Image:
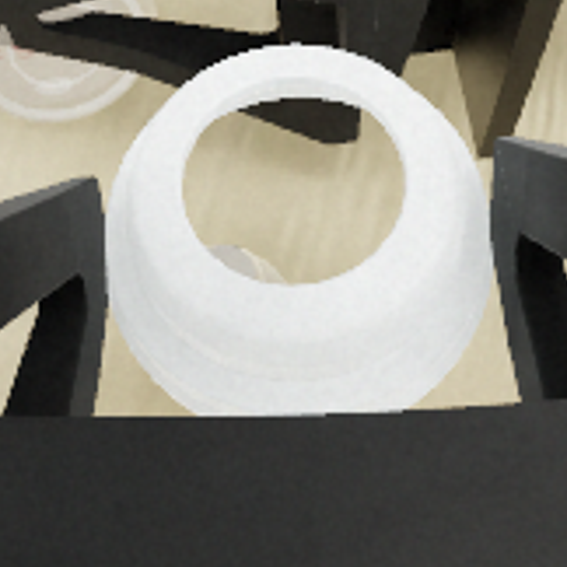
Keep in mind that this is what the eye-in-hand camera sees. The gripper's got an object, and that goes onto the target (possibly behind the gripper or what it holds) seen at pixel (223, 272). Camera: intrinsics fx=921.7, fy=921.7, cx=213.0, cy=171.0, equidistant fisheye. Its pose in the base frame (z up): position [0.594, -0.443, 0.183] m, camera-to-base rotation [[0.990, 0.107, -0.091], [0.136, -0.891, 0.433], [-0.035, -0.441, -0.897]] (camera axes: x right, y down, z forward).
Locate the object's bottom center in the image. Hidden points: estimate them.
[298, 249]
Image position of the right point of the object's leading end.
[489, 248]
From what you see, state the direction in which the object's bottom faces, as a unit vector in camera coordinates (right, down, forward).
[0.11, 0.42, 0.90]
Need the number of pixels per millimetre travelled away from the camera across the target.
6.2
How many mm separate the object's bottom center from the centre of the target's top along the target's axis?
16.5 mm
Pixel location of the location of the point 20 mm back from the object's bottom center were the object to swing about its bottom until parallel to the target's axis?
[307, 185]
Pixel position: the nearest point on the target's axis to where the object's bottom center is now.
[220, 230]
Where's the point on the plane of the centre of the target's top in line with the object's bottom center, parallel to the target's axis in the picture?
[292, 289]
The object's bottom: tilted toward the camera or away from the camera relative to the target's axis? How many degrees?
Away, 1.7°
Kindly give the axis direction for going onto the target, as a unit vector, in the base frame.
[0.00, 0.00, -1.00]
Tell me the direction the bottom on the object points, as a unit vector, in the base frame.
[0.07, 0.04, -1.00]
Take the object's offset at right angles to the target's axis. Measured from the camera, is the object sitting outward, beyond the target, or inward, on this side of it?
Inward
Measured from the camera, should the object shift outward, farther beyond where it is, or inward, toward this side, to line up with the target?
Outward
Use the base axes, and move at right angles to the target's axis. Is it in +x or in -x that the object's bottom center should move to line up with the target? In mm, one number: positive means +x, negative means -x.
-10.7
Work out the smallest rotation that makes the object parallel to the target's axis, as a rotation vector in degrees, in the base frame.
[-2, 4, 0]
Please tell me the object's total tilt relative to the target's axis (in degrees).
4.4°
